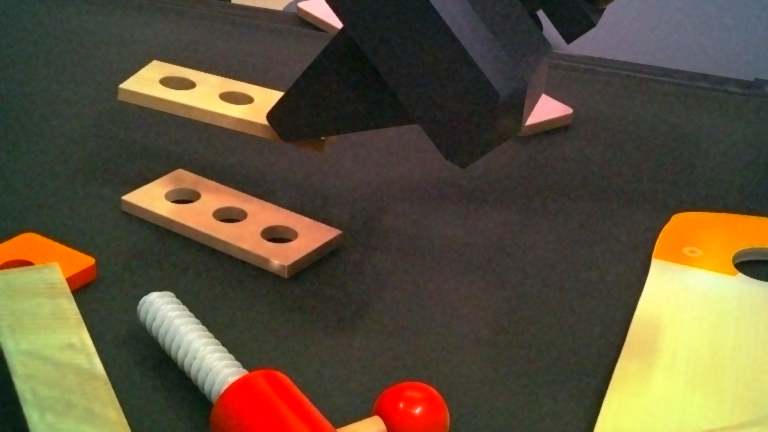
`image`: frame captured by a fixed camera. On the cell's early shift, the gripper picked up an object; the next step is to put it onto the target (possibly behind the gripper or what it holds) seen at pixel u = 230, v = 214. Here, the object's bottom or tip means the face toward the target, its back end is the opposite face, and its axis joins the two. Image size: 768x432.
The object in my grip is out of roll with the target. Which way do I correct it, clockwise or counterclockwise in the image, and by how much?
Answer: Clockwise, by 19°.
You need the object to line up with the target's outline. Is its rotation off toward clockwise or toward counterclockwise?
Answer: It's off toward counterclockwise.
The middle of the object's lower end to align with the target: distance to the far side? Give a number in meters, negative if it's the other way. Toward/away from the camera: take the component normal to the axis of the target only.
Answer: -0.0136
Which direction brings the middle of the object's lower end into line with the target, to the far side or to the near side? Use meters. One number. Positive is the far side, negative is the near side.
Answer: -0.0136
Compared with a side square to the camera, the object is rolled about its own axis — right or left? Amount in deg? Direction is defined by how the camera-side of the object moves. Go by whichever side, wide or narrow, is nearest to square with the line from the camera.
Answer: 18 degrees left
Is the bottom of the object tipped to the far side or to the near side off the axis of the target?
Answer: Near side
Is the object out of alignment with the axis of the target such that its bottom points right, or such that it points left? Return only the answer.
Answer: Left
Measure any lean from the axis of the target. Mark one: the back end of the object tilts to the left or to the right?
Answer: right
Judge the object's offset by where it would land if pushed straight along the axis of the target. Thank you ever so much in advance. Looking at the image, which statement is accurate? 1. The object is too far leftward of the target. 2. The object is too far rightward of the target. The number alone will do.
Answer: 2
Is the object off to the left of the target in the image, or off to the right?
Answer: It's off to the right.
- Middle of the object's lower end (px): (234, 111)
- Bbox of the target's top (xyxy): [118, 167, 345, 266]
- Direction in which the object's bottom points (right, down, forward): [-0.15, 0.89, 0.43]
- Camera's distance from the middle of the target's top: 50.8 cm
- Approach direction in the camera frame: [-0.05, 0.88, 0.47]
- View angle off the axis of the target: 62 degrees
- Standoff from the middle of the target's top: 0.0304 m
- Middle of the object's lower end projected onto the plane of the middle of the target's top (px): (233, 195)
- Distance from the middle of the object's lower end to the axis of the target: 0.0136 m
